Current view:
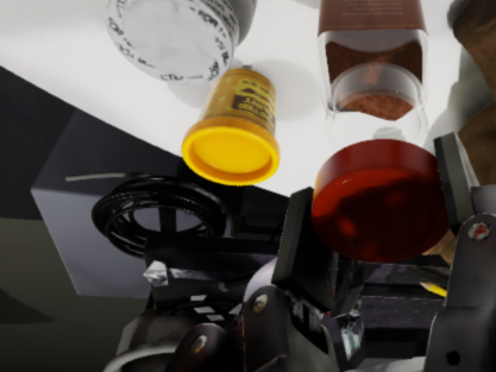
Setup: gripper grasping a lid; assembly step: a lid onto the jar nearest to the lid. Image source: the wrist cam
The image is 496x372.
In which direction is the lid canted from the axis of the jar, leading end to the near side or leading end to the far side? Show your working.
If it were straight, the lid would be seen about 54° from end-on
It's seen about 45° from end-on
Its back end leans 54 - 45 = 9° to the near side, so its leading end points to the far side
So: far side
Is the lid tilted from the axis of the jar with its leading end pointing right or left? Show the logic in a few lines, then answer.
Leading end at [382, 191]
10 mm back along its center line: [383, 213]
If it were straight, that would be at [384, 216]
The difference has a component of 0.8 px left
At about 3.18 px/mm, that's 0.8 / 3.18 = 0.3 mm
Its back end leans asin(0.3 / 10) = 2° that way, so its leading end points right
So: right
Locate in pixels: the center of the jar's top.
[377, 128]
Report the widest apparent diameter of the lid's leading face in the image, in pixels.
134 px
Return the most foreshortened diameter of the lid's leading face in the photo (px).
96 px
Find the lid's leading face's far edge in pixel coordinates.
[385, 233]
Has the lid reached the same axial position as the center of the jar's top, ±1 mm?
no
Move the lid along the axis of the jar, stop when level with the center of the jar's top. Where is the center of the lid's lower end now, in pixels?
[378, 128]
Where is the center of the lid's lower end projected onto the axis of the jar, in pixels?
[381, 191]
